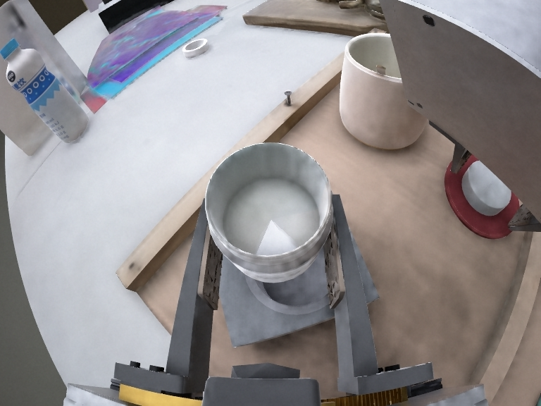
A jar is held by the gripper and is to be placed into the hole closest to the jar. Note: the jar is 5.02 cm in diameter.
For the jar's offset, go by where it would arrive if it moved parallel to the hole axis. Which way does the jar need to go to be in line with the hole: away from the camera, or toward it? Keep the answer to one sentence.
It needs to go toward the camera.
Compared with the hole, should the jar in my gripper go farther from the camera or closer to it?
It should go closer to the camera.
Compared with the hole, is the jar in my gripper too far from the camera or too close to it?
It's too far from the camera.
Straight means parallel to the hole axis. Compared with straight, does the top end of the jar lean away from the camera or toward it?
toward
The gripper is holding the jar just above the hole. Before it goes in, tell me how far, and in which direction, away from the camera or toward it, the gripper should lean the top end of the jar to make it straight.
7 degrees, away from the camera
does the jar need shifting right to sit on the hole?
yes
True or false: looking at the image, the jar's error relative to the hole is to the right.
False
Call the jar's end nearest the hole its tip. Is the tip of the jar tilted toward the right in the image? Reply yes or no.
no
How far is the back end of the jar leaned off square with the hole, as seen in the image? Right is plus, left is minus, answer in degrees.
5°
